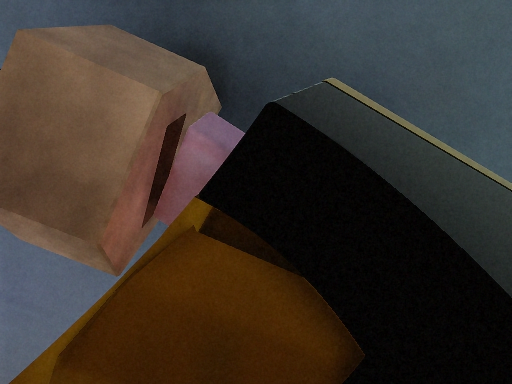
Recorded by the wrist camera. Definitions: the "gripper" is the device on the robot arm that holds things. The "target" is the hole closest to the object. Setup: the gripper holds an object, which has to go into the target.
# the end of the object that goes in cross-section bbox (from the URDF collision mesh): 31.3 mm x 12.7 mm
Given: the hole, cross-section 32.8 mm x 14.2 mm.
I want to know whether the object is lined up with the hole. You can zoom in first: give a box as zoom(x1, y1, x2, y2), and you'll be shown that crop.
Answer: zoom(30, 20, 300, 290)
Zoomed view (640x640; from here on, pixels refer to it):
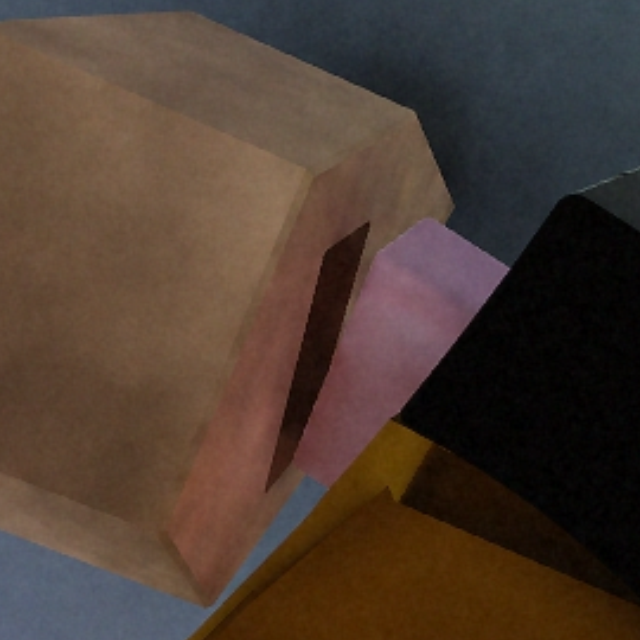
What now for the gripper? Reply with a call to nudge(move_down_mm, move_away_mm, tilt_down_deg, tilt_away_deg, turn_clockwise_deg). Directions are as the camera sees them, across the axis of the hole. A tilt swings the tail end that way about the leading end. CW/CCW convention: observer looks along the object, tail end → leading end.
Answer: nudge(3.1, 5.7, -10, 2, 7)
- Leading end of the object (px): [350, 345]
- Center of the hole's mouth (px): [315, 362]
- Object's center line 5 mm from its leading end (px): [391, 371]
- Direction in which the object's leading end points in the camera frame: [-0.84, -0.54, -0.04]
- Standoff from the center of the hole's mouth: 4 mm
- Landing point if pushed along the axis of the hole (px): [315, 331]
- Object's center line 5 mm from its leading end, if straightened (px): [395, 364]
